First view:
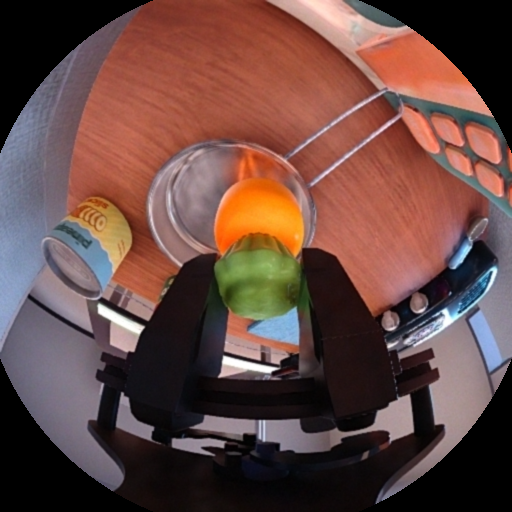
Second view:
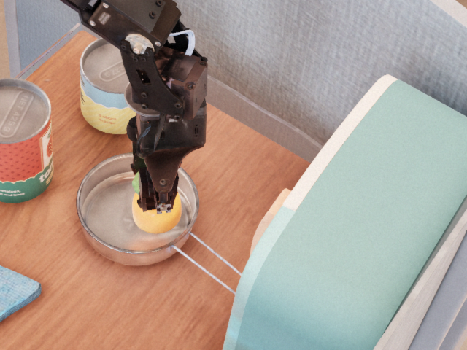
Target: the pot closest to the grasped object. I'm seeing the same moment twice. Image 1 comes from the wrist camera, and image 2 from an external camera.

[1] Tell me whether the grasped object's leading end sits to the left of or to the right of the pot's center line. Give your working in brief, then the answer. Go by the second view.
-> Leading end at (157,214), pot at (138,200)
Gap along the axis ≈ 5.8 mm
Pushed straight in, it lands at (156,218)
Its miss has a component of 20.0 px to the right
Scale that way ≈ 1.26 px/mm
Offset = 20.0 / 1.26 = 15.9 mm
=> right

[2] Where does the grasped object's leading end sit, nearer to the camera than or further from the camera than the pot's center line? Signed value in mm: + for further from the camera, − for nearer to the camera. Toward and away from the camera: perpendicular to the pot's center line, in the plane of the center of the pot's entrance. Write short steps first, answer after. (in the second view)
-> The second view: leading end at (157,214), pot at (138,200)
The first view: leading end at (259,212), pot at (227,229)
Let g be the gap along the axis, d the offset away from the second view's camera, and s the offset to the right in the second view
s ≈ 15.8 mm
In the second view it looks -9.9 mm out along the axis: 0.57 g + 0.82 d - 0.01 s = -9.9
In the first view it looks 13.2 mm across the axis (right is positive): -0.99 d - 0.16 s = 13.2
Solving: g = 5.8 mm, d = -15.9 mm
=> -15.9

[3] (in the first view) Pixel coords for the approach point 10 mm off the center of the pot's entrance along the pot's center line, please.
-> (224,240)

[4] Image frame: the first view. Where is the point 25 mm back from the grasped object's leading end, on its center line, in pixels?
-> (258,248)

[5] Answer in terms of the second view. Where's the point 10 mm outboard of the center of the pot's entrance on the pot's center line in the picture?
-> (138,193)

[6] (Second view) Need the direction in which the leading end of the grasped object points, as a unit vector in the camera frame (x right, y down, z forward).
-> [-0.02, 0.60, 0.80]

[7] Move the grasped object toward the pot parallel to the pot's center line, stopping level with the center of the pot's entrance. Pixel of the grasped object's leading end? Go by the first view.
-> (259,207)
